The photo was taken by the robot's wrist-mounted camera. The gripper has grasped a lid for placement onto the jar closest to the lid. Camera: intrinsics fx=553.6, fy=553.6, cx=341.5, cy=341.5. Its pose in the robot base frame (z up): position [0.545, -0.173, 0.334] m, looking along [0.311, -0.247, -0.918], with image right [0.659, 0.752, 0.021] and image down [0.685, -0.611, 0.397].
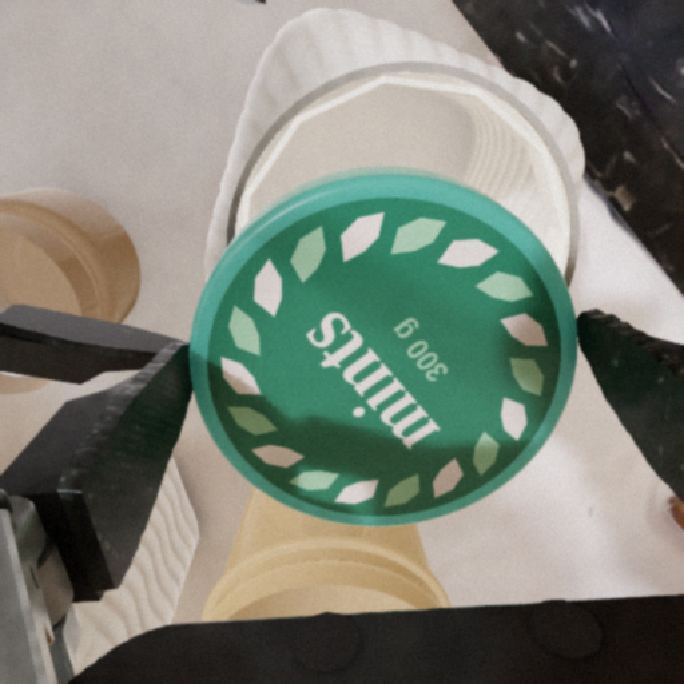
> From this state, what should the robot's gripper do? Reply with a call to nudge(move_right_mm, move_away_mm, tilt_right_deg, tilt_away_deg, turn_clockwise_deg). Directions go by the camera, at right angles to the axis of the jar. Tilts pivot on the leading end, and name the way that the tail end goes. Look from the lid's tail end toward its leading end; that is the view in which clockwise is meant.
nudge(12.0, -18.9, 0, 0, 0)

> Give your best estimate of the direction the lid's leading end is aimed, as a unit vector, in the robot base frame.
[0.00, 0.00, -1.00]

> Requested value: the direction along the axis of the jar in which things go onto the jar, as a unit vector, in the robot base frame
[0.00, 0.00, -1.00]

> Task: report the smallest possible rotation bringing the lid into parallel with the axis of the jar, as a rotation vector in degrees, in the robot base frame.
[0, 0, 0]

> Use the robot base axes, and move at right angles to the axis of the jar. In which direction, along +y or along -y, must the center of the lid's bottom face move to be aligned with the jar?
+y
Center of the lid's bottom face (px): (379, 353)
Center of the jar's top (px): (402, 258)
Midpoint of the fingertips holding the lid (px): (378, 333)
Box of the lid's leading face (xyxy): [198, 166, 560, 497]
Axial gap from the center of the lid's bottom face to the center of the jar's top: 8 mm
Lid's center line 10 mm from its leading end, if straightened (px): (383, 371)
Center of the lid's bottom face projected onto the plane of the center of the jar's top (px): (377, 340)
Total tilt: 0°
